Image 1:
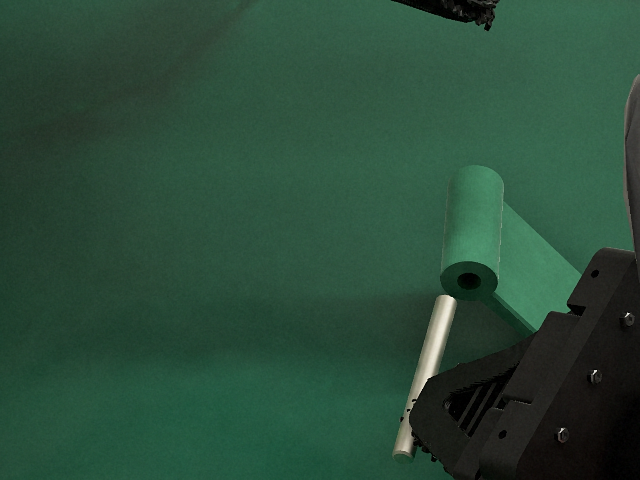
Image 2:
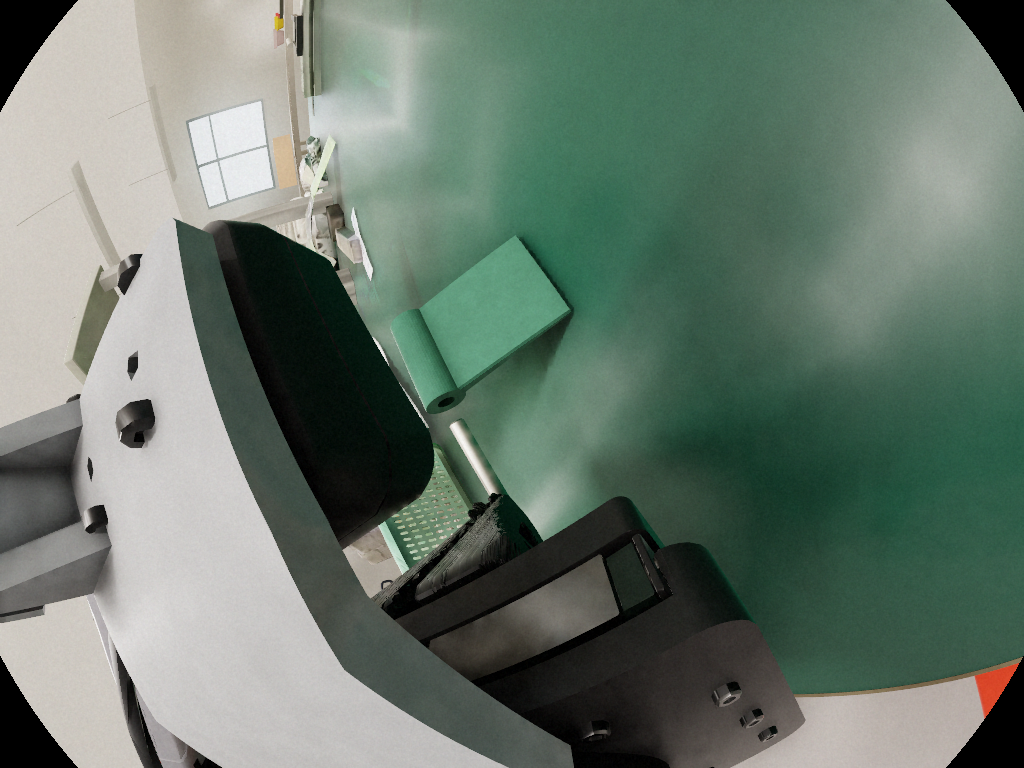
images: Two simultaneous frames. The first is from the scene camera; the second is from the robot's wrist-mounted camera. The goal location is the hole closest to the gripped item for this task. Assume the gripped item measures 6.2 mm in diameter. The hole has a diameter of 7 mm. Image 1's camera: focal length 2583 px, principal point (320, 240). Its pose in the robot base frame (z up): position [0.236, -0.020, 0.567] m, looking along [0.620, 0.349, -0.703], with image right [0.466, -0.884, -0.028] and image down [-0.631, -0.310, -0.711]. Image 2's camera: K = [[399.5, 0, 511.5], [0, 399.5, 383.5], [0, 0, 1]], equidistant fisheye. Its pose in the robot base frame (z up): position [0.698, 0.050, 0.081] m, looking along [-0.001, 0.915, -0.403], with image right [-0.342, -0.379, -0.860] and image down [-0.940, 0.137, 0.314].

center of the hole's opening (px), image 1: (469, 281)
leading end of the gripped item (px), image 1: (447, 300)
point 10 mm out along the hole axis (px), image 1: (467, 306)
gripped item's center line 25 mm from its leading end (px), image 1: (427, 370)
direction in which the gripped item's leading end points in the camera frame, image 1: [0.25, -0.76, 0.60]
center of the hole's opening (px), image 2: (446, 402)
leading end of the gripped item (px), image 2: (455, 421)
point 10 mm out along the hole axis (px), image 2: (457, 425)
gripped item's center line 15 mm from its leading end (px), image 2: (475, 456)
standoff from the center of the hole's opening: 6 mm
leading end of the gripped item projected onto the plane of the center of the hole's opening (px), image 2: (449, 407)
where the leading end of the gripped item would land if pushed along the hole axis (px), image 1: (448, 284)

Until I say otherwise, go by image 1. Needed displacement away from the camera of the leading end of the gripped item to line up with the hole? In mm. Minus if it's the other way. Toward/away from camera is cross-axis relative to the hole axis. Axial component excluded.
-2

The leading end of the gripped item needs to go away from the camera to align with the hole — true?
no

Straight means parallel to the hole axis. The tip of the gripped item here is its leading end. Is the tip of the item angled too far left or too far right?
Too far right

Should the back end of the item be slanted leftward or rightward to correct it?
It should be slanted rightward.

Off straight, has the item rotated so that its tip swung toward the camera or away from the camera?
Toward the camera

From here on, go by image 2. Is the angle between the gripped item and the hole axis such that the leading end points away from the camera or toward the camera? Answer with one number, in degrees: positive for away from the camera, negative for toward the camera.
-10.7

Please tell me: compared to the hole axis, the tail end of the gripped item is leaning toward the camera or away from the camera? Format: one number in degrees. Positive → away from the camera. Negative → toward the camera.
+10.7

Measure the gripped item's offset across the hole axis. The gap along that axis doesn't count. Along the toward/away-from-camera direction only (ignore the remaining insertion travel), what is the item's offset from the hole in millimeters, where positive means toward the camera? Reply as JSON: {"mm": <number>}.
{"mm": -6}
